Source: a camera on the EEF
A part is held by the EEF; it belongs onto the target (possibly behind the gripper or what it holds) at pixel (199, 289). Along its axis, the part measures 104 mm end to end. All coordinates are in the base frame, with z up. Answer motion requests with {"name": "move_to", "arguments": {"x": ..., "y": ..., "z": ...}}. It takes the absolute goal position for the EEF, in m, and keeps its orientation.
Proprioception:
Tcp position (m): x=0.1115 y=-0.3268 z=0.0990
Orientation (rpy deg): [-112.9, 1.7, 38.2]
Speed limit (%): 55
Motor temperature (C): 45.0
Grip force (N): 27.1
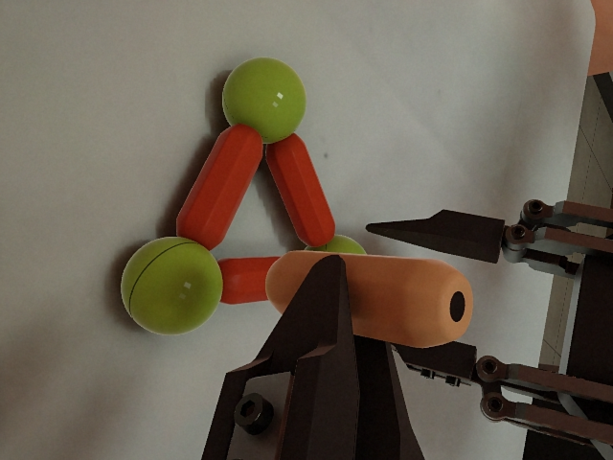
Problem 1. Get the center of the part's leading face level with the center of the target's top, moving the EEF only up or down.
{"name": "move_to", "arguments": {"x": 0.1115, "y": -0.3268, "z": 0.0827}}
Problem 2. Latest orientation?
[-112.9, 1.7, 38.2]
